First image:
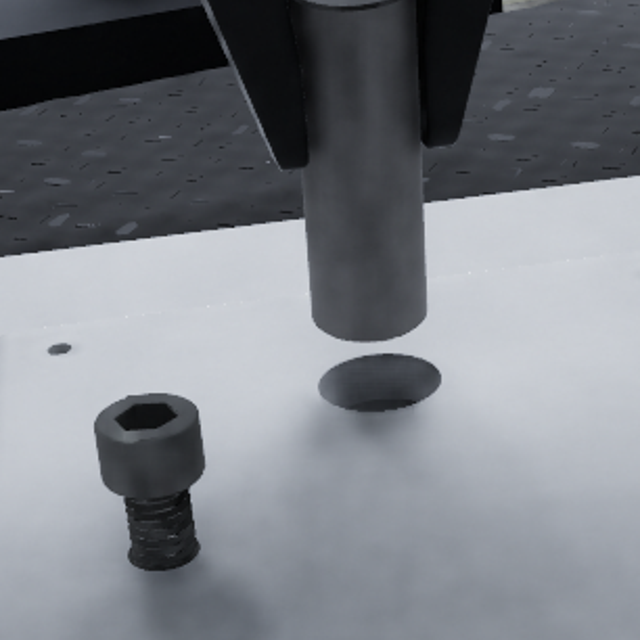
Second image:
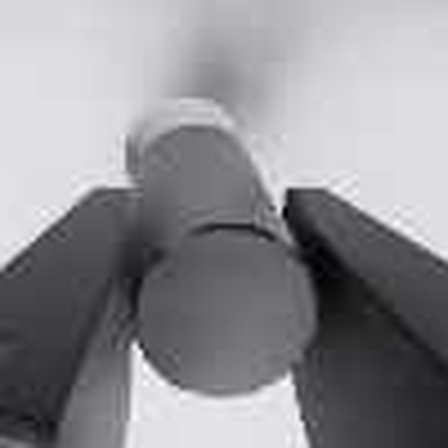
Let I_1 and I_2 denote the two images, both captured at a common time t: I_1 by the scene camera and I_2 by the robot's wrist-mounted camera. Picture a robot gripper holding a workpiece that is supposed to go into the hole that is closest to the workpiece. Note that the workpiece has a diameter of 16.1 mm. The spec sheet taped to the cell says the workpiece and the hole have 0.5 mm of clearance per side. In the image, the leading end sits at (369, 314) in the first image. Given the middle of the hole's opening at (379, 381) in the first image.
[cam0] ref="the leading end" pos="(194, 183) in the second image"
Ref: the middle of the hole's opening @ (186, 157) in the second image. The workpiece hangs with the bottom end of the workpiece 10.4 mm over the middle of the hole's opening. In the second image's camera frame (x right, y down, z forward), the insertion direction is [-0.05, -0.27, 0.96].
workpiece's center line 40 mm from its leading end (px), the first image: (355, 49)
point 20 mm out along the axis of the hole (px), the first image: (367, 252)
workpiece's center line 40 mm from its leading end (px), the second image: (217, 281)
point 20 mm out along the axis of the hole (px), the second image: (196, 205)
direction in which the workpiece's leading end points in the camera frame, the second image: [-0.04, -0.18, 0.98]
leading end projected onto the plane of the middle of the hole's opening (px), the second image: (189, 160)
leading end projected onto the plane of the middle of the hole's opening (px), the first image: (375, 380)

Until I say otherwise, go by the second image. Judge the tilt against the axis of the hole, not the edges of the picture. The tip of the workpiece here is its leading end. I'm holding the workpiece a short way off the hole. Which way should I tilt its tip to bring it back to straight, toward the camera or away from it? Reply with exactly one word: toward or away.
toward

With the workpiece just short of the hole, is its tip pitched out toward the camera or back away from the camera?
Back away from the camera
